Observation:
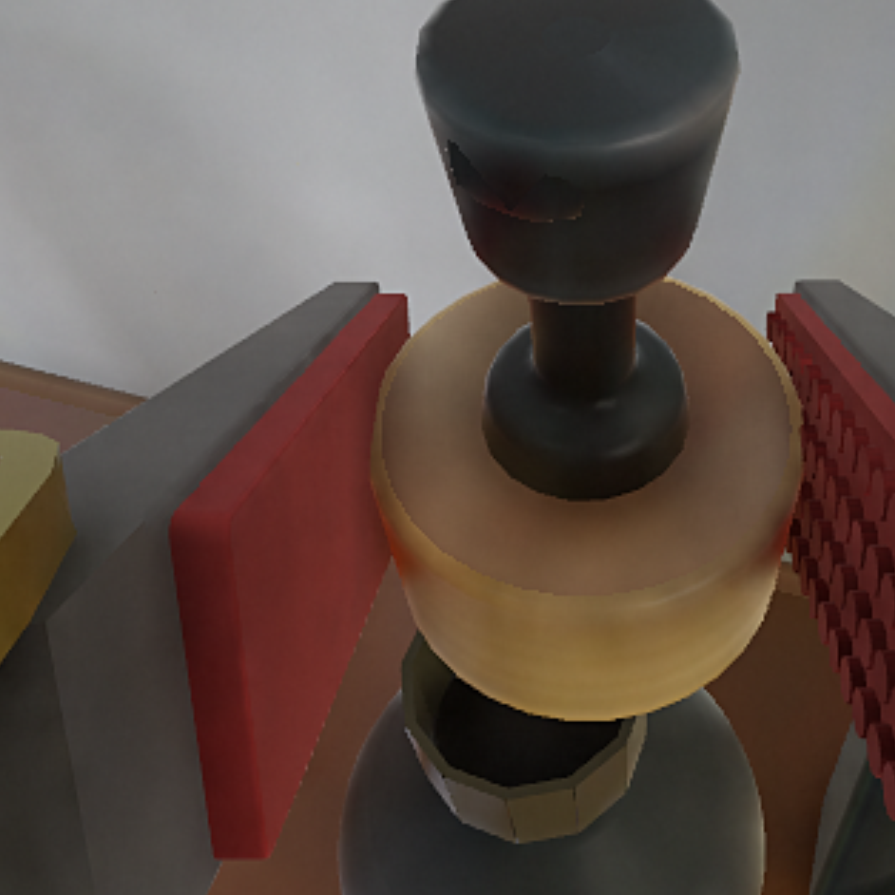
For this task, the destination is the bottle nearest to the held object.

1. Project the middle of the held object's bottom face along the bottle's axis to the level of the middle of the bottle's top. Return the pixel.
[596, 686]
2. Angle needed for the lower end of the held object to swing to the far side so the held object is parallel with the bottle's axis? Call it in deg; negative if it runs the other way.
0
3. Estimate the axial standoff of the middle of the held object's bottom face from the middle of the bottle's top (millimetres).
35.1 mm
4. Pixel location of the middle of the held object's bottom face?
[588, 547]
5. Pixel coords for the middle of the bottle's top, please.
[522, 674]
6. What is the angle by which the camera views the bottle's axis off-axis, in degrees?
24 degrees
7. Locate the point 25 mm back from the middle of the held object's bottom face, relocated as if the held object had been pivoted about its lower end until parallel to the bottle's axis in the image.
[581, 393]
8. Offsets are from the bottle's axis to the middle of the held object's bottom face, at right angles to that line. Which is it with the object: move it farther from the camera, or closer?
Move it farther from the camera, 3.0 mm.
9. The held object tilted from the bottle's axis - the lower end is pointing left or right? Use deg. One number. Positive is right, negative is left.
-1
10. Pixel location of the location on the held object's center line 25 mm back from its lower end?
[585, 392]
